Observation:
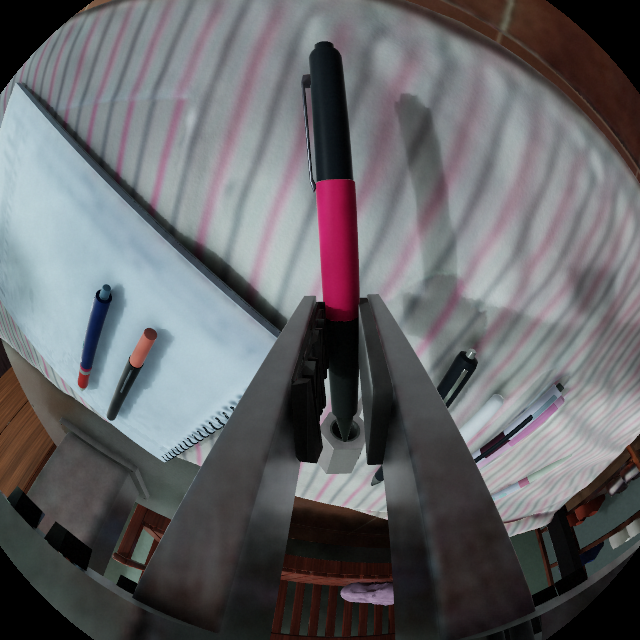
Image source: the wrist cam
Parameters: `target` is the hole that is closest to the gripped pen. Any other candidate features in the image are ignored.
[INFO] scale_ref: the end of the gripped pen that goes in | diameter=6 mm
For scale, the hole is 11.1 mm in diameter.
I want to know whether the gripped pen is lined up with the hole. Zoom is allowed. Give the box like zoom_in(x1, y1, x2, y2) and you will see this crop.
zoom_in(300, 380, 410, 490)
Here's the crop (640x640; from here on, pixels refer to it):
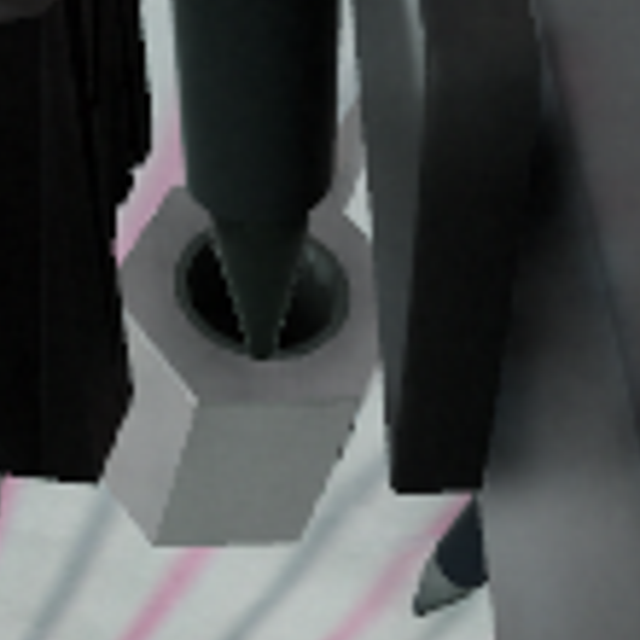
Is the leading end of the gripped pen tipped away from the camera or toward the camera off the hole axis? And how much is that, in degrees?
toward, 5°
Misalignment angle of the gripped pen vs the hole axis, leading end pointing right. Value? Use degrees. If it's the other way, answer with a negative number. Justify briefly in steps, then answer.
Leading end at x=262, y=350
20 mm back along its center line: x=258, y=128
If it were straight, that would be at x=322, y=162
The difference has a component of 71.3 px left
At about 16.58 px/mm, that's 71.3 / 16.58 = 4.3 mm
Its back end leans asin(4.3 / 20) = 12° that way, so its leading end points right
Final answer: 12
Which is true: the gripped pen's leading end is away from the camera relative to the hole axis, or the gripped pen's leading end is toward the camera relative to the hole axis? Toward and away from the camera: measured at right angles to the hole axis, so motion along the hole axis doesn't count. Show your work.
Leading end at x=262, y=350, hole at x=263, y=286
Gap along the axis ≈ 2.1 mm
Pushed straight in, it lands at x=256, y=366
Its miss has a component of 78.2 px toward the camera
Scale that way ≈ 11.08 px/mm
Offset = 78.2 / 11.08 = 7.1 mm
Final answer: toward
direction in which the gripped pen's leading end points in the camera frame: [0.06, 0.93, 0.36]
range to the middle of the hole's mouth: 11.6 cm
